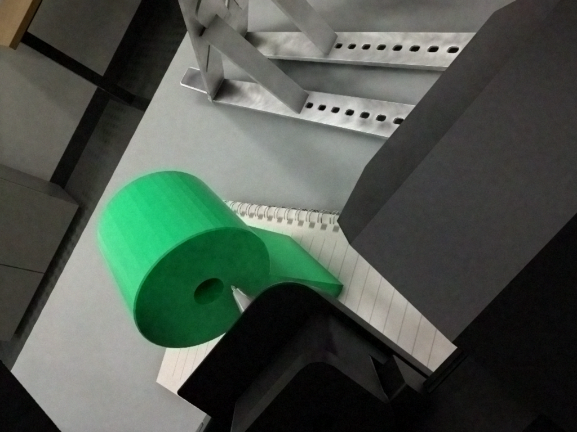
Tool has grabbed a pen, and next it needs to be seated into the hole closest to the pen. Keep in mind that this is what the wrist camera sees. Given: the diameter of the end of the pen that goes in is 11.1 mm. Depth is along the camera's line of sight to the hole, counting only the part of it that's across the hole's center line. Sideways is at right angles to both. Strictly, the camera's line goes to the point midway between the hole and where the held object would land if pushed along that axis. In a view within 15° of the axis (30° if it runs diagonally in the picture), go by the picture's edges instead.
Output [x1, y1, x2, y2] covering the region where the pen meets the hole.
[170, 210, 270, 310]
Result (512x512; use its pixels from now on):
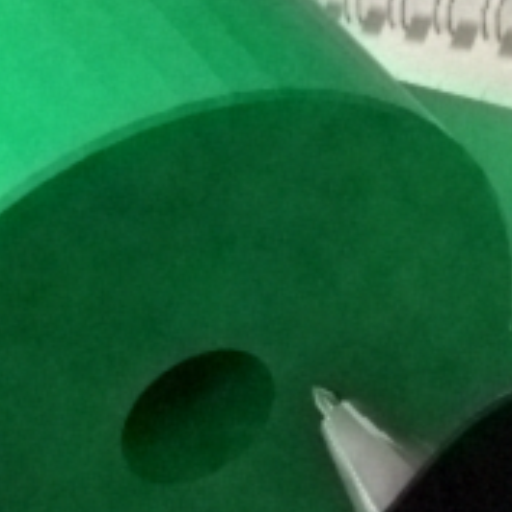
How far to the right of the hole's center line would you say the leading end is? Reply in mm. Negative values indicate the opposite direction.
+7.9
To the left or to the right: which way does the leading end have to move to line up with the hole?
left
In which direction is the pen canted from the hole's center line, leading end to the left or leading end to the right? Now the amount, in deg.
left, 2°
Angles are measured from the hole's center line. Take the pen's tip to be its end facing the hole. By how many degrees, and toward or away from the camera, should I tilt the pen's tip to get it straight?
16 degrees, away from the camera.
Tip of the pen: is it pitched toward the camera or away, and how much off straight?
Toward, 16°
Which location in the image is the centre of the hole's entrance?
[199, 417]
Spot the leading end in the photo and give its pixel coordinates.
[315, 387]
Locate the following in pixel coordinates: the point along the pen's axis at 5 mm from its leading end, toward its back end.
[355, 435]
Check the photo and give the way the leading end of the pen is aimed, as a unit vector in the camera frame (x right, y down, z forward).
[-0.65, -0.62, 0.44]
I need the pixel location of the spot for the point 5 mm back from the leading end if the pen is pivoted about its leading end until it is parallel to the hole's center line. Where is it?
[347, 428]
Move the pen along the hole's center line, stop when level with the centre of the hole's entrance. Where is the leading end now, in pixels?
[286, 350]
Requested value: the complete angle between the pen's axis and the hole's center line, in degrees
16°
